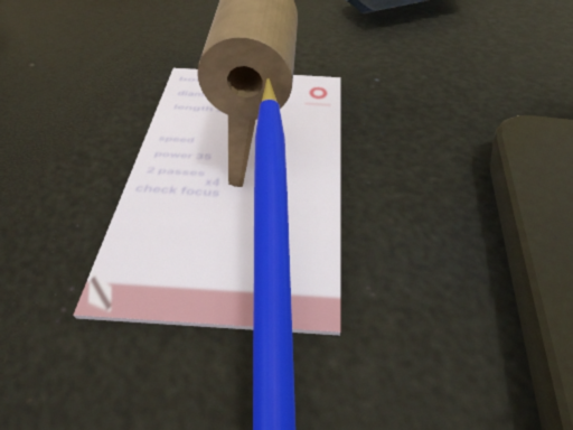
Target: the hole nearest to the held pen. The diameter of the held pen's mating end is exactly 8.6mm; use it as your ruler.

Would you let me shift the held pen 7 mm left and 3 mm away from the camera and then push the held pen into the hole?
Not yet. Tilt the held pen's rear end 7.3° left and 11.9° toward the camera, pivoting on its leading end. Then make that move, and push it straight in.
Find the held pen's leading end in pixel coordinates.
x=268, y=79
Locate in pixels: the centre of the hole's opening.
x=244, y=82
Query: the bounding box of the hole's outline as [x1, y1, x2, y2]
[227, 65, 262, 97]
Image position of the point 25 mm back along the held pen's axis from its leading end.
x=269, y=147
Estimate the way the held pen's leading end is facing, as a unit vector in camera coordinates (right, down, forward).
[-0.03, -0.90, 0.44]
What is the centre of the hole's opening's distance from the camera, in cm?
13.9 cm
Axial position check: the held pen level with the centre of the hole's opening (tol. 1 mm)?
Yes
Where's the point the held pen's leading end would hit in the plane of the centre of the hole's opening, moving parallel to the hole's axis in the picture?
x=268, y=78
